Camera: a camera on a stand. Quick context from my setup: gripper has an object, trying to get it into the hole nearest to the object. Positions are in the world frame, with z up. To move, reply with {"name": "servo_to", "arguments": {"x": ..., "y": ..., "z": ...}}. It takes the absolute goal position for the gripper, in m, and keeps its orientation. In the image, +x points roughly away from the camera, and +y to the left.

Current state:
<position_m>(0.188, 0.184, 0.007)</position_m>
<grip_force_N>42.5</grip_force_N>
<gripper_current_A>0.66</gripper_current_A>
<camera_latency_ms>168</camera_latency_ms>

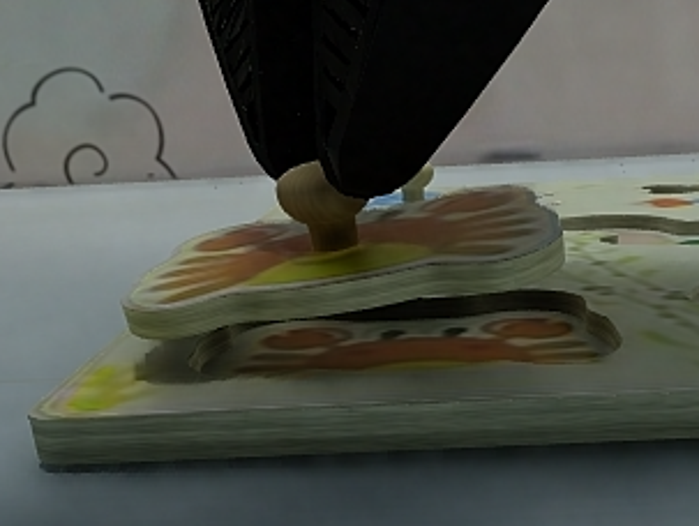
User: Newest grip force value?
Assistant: 42.5 N
